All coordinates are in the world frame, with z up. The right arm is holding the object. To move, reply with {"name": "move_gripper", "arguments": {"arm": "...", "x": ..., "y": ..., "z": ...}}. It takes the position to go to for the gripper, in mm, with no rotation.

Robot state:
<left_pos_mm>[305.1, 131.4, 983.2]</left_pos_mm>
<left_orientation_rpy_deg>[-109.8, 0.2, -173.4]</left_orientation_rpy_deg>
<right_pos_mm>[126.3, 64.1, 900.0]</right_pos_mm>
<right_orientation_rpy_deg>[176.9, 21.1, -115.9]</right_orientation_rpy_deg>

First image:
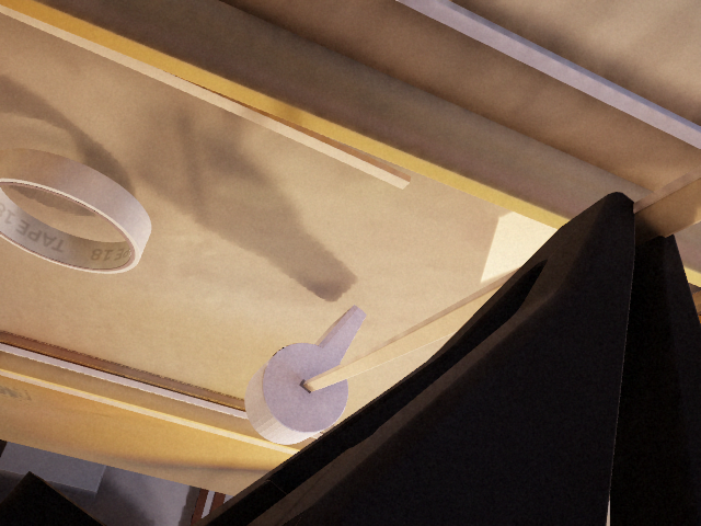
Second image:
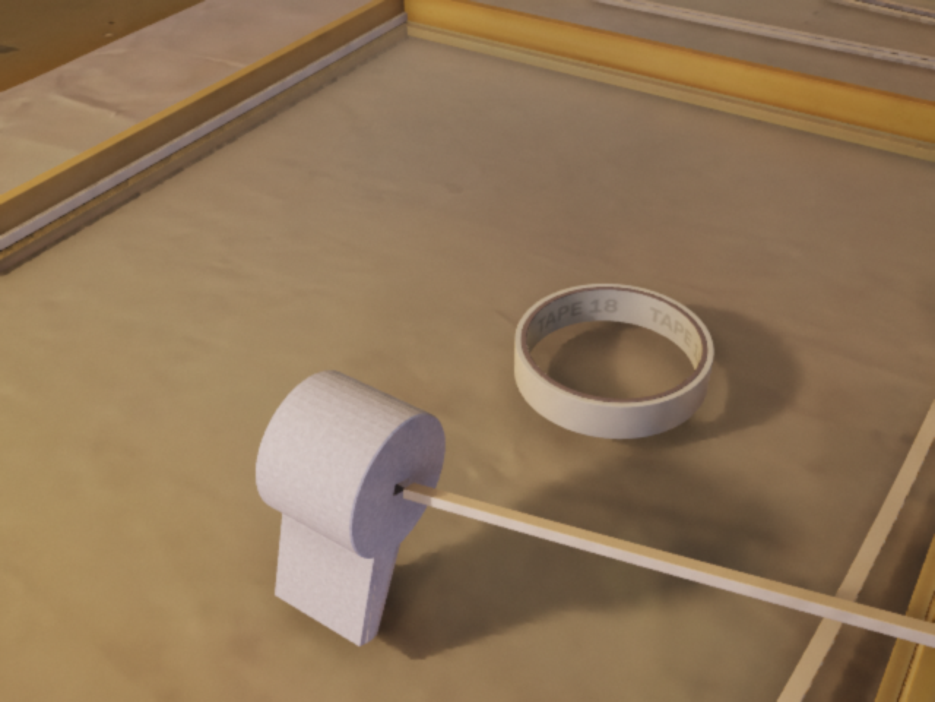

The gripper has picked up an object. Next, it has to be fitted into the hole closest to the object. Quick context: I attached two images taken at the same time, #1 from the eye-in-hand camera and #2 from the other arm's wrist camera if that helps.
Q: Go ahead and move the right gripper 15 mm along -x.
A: {"name": "move_gripper", "arguments": {"arm": "right", "x": 111.3, "y": 64.1, "z": 900.0}}
